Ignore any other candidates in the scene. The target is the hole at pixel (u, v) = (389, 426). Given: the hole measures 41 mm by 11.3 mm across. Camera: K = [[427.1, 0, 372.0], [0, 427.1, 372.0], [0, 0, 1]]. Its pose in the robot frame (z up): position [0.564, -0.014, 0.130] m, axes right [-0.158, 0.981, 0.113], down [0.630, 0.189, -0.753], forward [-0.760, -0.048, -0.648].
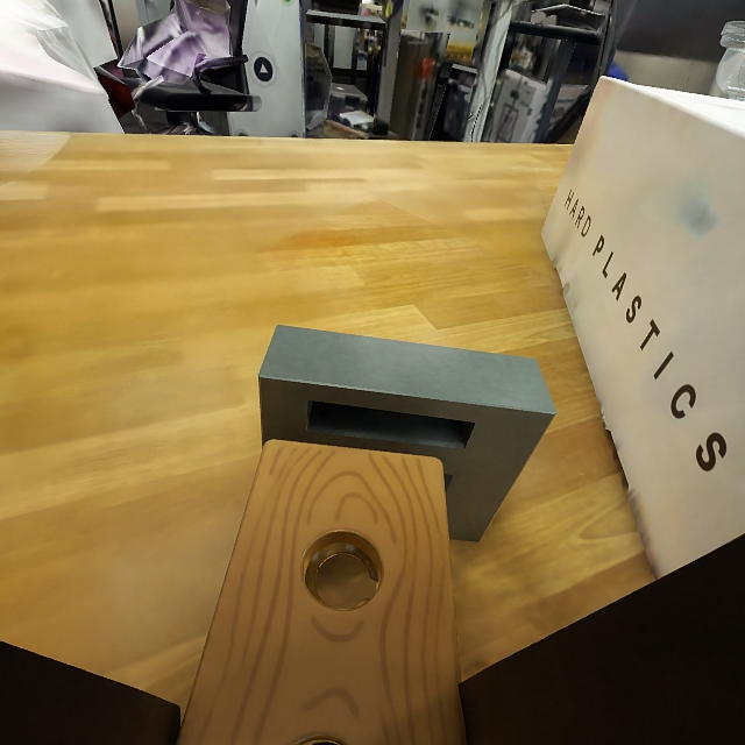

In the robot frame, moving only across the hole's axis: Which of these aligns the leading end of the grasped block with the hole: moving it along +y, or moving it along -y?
+y
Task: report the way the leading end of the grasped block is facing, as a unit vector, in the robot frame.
[-0.99, -0.11, 0.06]
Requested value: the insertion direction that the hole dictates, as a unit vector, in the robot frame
[-0.99, -0.12, 0.00]
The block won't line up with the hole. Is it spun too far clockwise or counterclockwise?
It's spun 3° too far counterclockwise.
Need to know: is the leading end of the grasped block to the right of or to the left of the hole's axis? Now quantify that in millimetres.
8.4 mm left
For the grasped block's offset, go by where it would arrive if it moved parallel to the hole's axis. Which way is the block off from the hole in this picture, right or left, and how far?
Left, 8.4 mm
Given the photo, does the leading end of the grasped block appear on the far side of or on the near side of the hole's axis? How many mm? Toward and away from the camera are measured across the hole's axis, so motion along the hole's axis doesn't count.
1.2 mm to the far side
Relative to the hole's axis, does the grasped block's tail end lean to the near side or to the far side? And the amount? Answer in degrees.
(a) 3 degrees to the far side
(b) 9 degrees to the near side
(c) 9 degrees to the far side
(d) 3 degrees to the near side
a
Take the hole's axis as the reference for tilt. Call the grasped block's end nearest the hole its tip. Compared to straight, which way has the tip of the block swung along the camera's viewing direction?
Toward the camera
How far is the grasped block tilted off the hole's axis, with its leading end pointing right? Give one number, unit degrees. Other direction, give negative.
+1
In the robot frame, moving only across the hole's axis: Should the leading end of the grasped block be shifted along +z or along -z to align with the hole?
+z
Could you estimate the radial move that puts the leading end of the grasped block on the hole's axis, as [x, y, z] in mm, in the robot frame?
[-1.0, 8.2, 1.8]
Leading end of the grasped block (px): (353, 455)
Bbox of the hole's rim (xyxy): [306, 400, 476, 450]
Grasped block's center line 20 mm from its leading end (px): (344, 538)
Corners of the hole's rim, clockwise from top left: (307, 400), (476, 421), (464, 450), (306, 431)
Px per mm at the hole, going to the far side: 2.7
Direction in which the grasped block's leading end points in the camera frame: [0.05, -0.69, 0.72]
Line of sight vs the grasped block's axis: 55 degrees
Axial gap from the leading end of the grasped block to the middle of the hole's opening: 8.8 mm
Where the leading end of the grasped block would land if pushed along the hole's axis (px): (355, 427)
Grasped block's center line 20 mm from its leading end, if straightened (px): (345, 535)
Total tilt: 3 degrees
